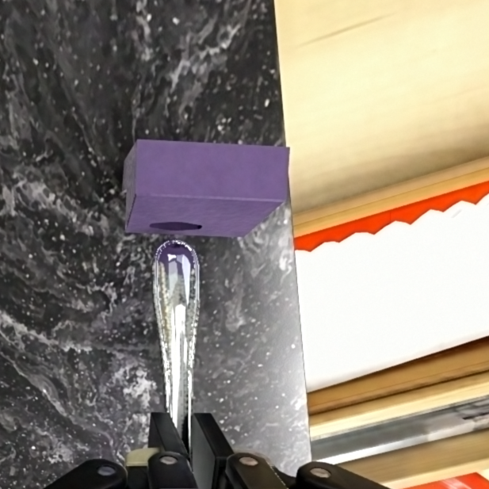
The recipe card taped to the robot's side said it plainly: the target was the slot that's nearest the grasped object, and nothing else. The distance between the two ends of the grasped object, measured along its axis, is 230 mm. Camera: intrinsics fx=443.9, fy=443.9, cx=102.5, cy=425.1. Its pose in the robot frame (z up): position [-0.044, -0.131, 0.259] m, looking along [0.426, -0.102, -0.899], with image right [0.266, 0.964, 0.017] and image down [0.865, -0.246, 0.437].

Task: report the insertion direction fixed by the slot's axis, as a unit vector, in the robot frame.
[-0.90, 0.28, -0.34]
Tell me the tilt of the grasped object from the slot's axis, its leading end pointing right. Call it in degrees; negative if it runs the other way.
-3.8
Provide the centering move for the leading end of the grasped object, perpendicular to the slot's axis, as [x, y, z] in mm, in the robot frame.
[0.1, 0.2, -0.2]
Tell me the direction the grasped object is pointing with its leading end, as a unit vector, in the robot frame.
[-0.75, 0.23, -0.62]
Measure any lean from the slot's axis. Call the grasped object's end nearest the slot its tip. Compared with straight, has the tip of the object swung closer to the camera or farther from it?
farther
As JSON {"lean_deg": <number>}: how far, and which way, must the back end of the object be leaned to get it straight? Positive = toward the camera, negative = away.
{"lean_deg": -18.0}
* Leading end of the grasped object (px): (174, 240)
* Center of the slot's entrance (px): (175, 226)
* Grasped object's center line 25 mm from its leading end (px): (176, 294)
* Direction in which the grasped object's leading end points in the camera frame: [0.01, -0.98, 0.21]
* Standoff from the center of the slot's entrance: 5.7 mm
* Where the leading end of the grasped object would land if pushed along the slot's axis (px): (175, 226)
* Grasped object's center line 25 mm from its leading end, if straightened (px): (172, 300)
